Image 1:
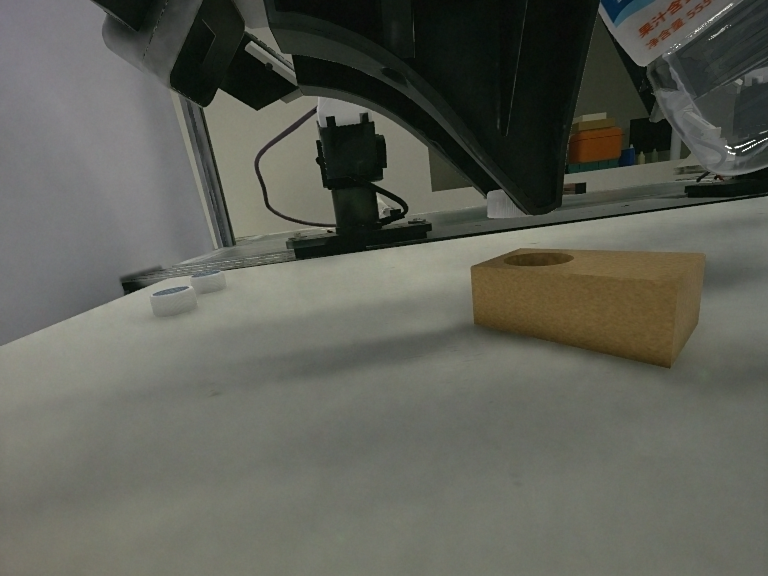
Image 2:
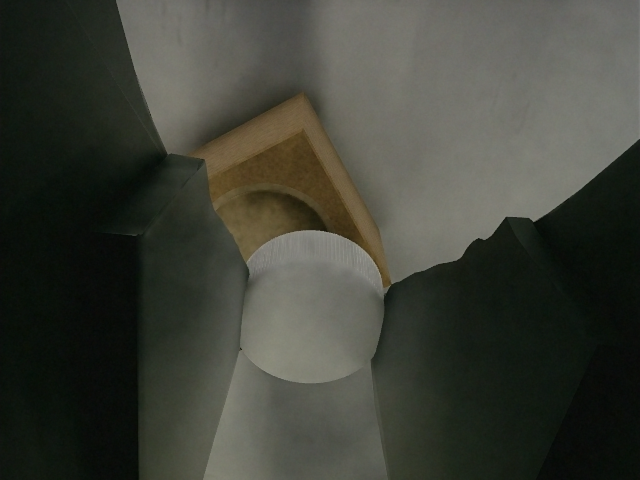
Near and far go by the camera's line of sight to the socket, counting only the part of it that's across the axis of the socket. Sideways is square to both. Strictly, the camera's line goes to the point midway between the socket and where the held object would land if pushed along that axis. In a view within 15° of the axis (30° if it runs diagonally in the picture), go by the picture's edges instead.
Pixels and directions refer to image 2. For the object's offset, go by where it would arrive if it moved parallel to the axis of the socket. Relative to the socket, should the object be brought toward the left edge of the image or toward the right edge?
It should be brought toward the left edge.
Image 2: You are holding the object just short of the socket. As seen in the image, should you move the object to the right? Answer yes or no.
No
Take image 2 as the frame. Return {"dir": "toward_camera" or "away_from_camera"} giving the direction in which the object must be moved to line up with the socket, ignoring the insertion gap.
{"dir": "away_from_camera"}
